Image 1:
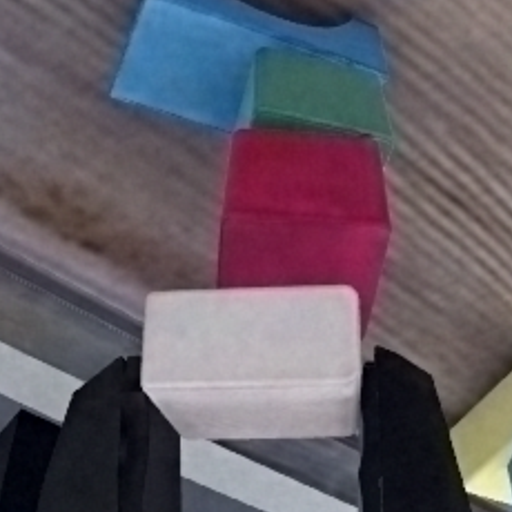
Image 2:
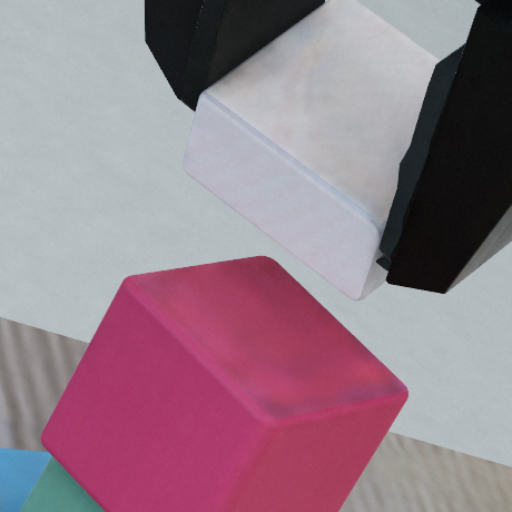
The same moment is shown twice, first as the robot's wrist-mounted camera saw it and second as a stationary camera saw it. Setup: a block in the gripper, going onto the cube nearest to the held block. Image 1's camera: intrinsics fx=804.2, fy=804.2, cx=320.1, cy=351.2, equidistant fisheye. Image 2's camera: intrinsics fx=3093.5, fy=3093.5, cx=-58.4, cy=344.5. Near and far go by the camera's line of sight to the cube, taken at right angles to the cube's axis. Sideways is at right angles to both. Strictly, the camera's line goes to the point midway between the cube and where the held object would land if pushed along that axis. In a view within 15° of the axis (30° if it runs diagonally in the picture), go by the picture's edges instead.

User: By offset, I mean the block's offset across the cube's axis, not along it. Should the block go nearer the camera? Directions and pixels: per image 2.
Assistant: Yes
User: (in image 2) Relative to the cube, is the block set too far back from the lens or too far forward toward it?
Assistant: Too far back from the lens, 10.3 mm.
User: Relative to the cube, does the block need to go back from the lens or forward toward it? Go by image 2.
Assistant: Forward toward the lens, 10.3 mm.
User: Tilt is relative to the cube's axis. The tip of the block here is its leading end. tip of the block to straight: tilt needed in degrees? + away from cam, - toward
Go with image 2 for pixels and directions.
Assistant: -22°
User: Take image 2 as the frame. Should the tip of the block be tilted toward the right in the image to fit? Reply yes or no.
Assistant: no
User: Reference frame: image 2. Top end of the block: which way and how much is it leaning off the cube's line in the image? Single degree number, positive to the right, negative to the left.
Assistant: -9°
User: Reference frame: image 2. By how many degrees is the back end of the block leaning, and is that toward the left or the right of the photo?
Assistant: 9°, toward the left.
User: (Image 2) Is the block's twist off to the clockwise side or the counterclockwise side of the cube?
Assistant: counterclockwise
